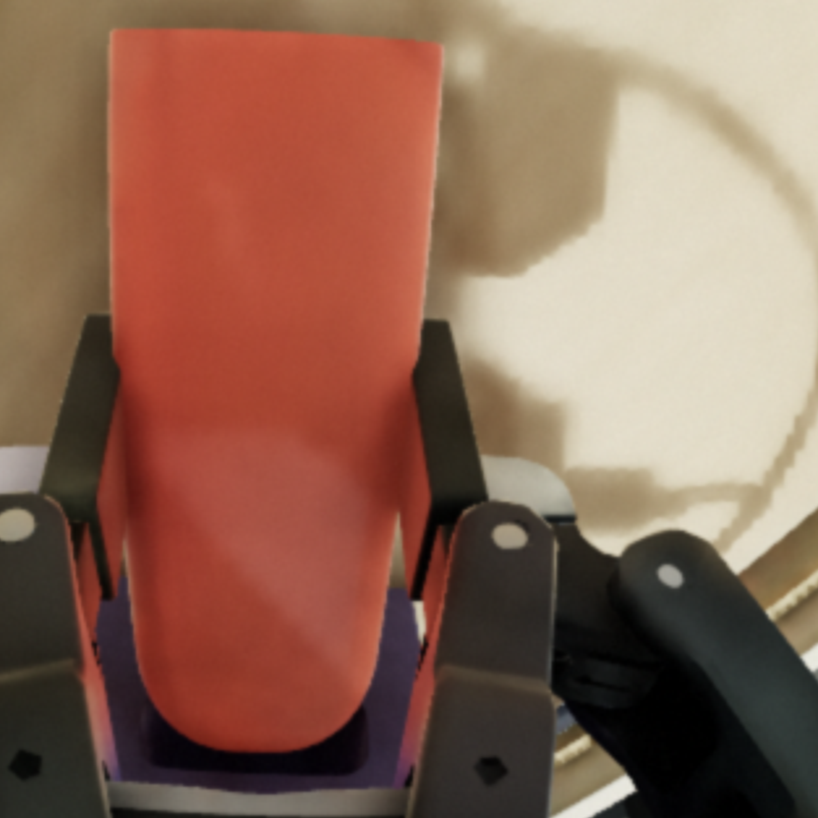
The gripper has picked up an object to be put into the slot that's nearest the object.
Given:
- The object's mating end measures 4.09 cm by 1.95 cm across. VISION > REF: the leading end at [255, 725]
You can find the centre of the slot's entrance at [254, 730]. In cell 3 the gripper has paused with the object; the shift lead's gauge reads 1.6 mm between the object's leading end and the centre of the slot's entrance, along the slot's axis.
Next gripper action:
Tilt the object's back end 7.1 degrees towards the camera, pivoting on its leading end. Twist it 2.2 degrees clockwise, as seen from its back end. Then push it straight in.

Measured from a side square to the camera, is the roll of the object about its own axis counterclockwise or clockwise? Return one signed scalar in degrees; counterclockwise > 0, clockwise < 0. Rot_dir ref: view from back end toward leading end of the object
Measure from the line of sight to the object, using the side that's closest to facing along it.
+1.4

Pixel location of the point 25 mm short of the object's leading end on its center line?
[258, 616]

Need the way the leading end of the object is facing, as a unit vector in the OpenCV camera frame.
[-0.05, 0.95, 0.32]

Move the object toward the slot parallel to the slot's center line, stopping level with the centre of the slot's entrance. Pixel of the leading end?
[255, 730]
